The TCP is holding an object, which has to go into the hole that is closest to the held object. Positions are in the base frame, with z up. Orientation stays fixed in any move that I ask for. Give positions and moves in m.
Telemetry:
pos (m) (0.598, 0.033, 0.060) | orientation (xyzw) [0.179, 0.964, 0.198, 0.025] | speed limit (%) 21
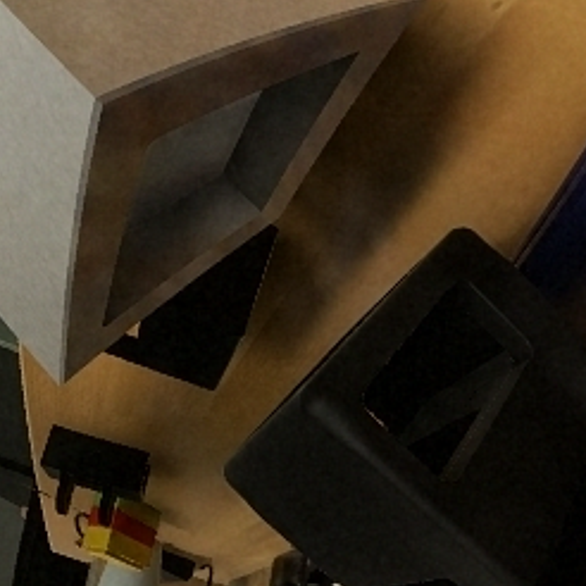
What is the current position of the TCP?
(0.598, 0.033, 0.060)
